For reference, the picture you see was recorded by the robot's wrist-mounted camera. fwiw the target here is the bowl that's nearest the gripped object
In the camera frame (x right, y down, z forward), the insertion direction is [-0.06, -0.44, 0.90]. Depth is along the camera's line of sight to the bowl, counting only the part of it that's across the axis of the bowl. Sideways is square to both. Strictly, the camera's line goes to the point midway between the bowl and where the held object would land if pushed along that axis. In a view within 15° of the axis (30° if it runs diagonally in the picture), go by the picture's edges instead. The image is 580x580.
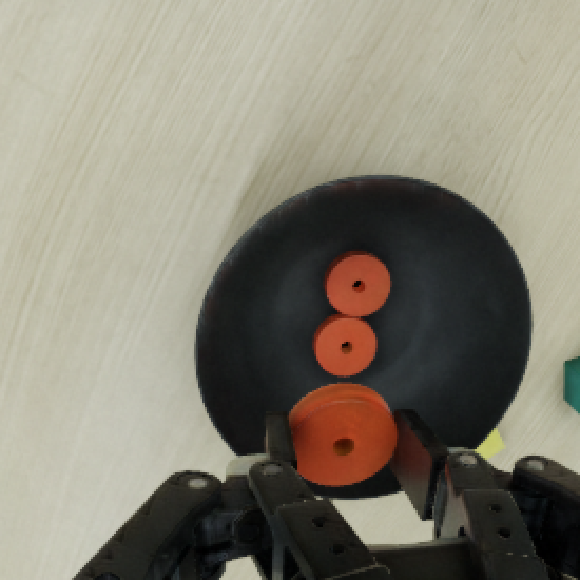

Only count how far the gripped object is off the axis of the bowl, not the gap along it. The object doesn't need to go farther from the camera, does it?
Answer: Yes, it does.
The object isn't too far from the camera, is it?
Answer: No, it isn't.
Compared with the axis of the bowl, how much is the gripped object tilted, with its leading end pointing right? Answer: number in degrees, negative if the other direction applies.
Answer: +3
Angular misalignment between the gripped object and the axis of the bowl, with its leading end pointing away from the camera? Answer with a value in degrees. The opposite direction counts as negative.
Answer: -5
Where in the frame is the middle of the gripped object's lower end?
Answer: (338, 427)
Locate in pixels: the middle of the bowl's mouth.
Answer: (377, 359)
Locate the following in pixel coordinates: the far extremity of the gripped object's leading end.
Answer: (357, 462)
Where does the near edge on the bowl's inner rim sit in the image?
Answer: (299, 198)
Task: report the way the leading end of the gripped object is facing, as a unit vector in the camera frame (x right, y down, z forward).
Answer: [-0.06, -0.52, 0.85]
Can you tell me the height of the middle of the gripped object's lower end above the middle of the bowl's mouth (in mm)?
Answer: 68.5
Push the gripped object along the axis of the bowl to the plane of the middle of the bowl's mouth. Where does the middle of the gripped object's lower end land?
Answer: (311, 349)
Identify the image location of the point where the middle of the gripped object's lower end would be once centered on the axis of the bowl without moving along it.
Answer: (423, 436)
